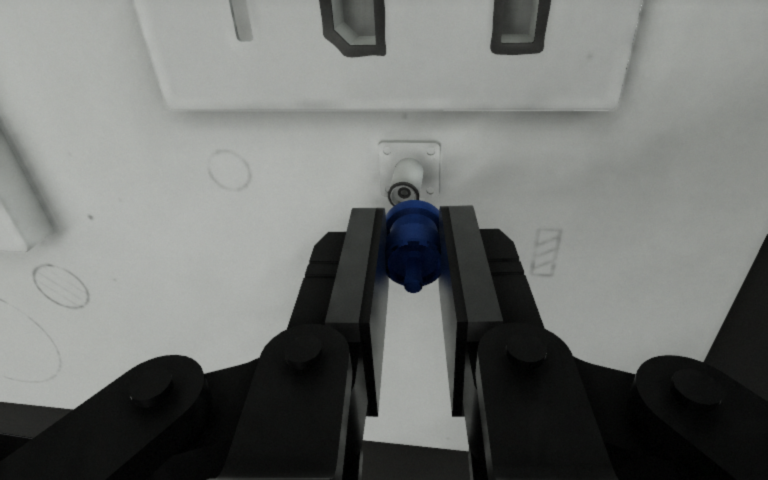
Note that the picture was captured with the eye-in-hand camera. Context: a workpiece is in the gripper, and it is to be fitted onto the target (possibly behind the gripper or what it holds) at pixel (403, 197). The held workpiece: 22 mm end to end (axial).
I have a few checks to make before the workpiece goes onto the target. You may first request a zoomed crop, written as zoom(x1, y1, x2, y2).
zoom(360, 150, 520, 310)
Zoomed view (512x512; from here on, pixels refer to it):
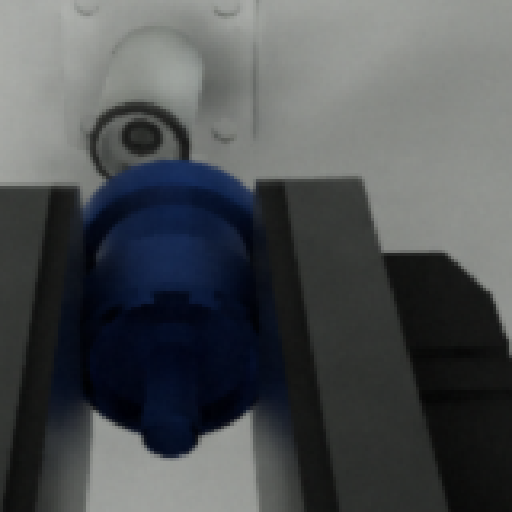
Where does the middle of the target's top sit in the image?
(138, 150)
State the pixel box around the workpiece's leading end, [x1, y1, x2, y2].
[75, 155, 269, 316]
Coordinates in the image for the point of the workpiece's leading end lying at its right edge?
(268, 252)
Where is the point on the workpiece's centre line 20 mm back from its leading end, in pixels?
(174, 415)
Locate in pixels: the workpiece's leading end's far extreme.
(156, 315)
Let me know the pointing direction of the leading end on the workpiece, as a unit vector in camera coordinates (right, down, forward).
[0.05, -0.59, 0.81]
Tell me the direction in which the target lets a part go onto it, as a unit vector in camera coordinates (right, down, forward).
[0.14, -0.56, 0.82]
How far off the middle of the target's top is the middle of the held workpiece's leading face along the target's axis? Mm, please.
12.9 mm
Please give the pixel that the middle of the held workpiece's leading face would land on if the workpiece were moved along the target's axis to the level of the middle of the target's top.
(186, 154)
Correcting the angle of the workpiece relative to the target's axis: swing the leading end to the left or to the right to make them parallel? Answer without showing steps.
Right
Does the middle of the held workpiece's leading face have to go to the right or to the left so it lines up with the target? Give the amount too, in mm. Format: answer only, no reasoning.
Left, 4.0 mm
